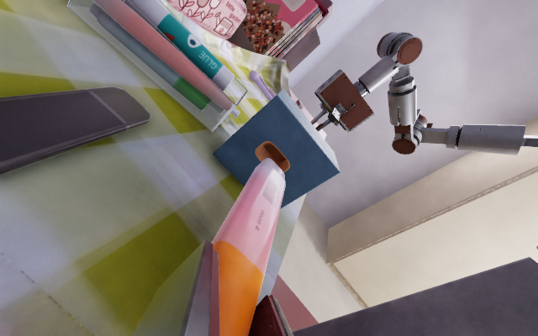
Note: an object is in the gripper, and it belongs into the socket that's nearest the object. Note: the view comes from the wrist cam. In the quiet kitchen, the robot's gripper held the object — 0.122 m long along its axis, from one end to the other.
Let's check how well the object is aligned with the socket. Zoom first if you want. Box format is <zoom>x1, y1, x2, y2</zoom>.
<zoom>170, 100, 350, 280</zoom>
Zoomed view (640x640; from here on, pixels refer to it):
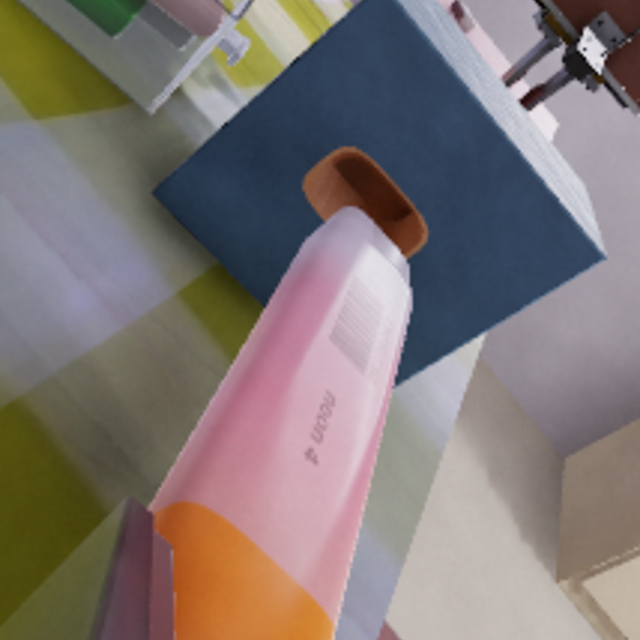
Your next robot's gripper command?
Move the object 4 mm left and 5 mm away from the camera. Then guide it straight in.
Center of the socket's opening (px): [365, 210]
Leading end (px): [368, 247]
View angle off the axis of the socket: 25 degrees
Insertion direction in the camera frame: [0.16, -0.44, 0.88]
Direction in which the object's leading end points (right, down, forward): [0.20, -0.45, 0.87]
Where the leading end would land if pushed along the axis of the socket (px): [384, 198]
